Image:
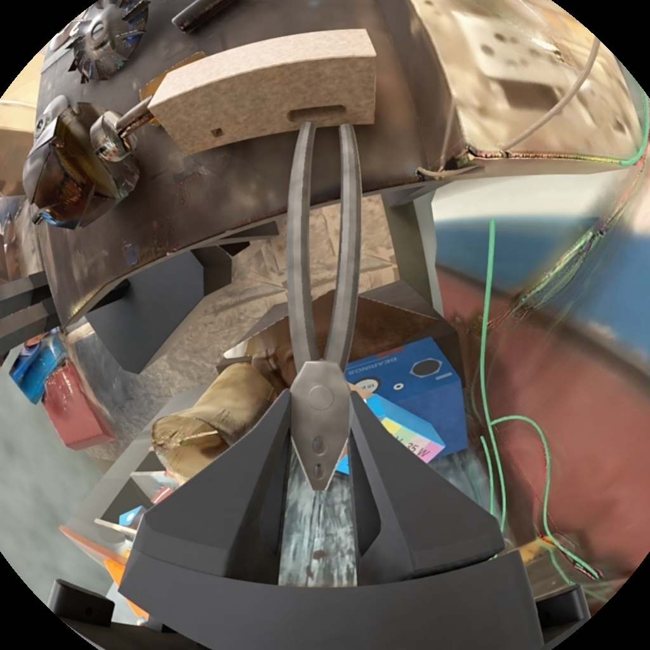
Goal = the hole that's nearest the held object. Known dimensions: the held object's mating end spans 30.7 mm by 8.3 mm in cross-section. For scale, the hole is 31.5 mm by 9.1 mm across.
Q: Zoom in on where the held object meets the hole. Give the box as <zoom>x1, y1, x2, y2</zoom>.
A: <zoom>100, 0, 450, 350</zoom>
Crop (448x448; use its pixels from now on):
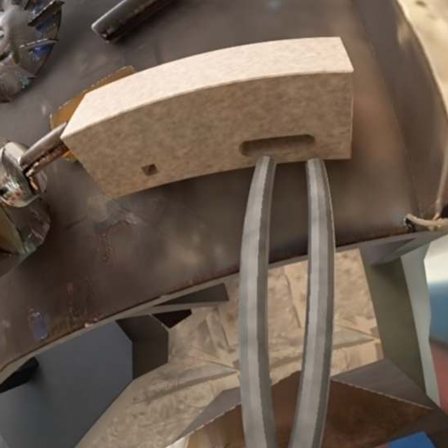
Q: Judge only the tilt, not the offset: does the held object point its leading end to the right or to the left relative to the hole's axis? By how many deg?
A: 4° right
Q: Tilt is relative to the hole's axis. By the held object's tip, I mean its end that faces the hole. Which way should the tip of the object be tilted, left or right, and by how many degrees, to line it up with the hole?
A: Left, 4 degrees
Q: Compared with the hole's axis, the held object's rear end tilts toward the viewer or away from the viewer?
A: away
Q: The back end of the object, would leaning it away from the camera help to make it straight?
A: No
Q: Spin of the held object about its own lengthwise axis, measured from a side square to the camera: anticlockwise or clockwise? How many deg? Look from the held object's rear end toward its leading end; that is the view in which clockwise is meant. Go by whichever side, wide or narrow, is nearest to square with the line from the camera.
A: 1° clockwise
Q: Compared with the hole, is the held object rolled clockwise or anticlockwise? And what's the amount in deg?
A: 8° clockwise
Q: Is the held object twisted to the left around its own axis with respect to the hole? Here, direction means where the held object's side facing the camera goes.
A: no
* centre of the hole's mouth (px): (277, 145)
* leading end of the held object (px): (290, 162)
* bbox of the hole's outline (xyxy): [238, 134, 317, 156]
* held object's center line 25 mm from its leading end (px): (289, 212)
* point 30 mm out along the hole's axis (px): (279, 194)
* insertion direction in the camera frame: [-0.03, -0.99, 0.13]
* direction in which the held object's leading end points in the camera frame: [0.03, -1.00, 0.01]
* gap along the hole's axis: 11.4 mm
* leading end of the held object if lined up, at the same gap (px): (277, 162)
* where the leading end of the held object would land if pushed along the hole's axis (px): (289, 144)
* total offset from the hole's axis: 4.9 mm
